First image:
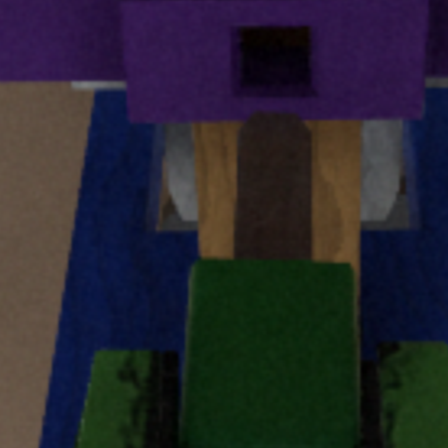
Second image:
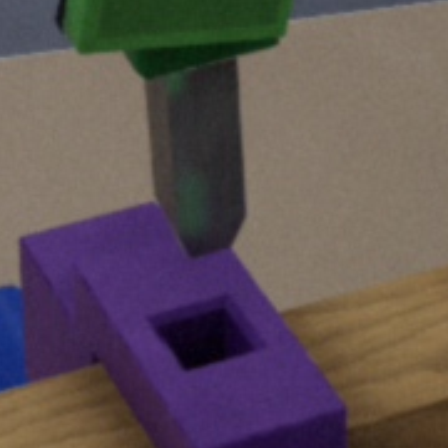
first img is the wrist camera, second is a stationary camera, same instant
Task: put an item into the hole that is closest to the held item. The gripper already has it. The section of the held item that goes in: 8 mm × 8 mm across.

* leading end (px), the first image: (274, 128)
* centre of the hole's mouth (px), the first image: (275, 61)
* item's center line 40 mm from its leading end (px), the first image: (269, 398)
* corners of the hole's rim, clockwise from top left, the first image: (234, 28), (314, 27), (314, 92), (236, 93)
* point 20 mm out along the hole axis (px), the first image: (274, 164)
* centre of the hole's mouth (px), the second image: (205, 332)
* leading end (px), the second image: (202, 241)
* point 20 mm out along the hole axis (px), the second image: (204, 189)
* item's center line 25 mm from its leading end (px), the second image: (189, 55)
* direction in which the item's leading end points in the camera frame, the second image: [0.04, 0.82, 0.58]
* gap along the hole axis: 0.013 m
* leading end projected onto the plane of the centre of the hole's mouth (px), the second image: (203, 333)
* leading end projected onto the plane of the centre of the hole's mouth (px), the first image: (274, 62)
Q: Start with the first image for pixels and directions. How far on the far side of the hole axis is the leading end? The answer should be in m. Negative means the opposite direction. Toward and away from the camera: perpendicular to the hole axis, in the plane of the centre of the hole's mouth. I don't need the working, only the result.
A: 0.000
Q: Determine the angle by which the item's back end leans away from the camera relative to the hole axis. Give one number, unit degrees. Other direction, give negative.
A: 2.8
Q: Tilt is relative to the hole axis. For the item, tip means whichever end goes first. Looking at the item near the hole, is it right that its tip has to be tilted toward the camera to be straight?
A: No
